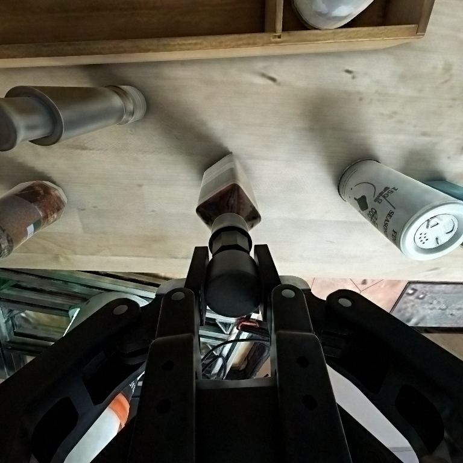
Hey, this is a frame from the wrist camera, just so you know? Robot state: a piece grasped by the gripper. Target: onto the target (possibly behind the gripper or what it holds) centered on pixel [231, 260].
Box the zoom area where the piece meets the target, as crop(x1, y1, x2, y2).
crop(180, 220, 290, 330)
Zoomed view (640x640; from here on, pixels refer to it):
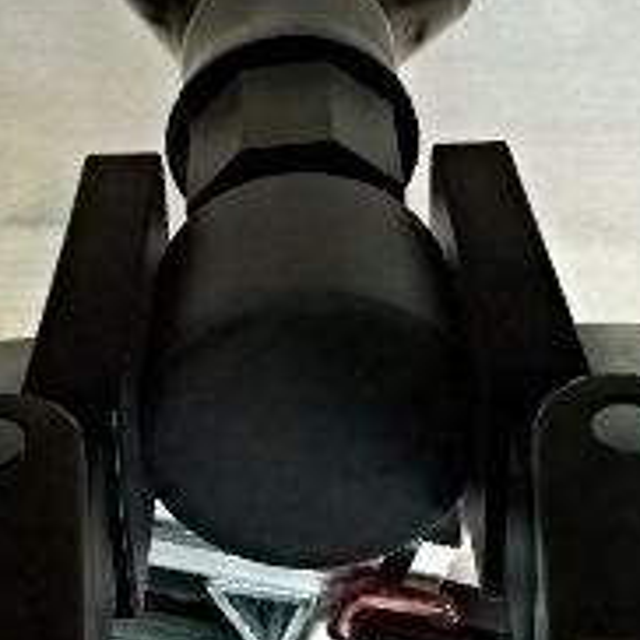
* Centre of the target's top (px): (298,233)
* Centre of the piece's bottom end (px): (304,303)
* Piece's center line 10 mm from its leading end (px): (306,375)
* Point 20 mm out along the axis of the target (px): (305,385)
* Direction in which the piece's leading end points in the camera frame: [-0.02, -0.44, 0.90]
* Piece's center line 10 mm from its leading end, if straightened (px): (307,384)
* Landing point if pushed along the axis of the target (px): (300,232)
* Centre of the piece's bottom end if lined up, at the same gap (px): (302,304)

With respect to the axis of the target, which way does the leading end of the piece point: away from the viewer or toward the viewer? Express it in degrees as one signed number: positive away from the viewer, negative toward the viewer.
+5

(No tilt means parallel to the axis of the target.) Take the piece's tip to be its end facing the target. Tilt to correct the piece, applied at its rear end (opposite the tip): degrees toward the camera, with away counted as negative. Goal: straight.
-5°
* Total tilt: 5°
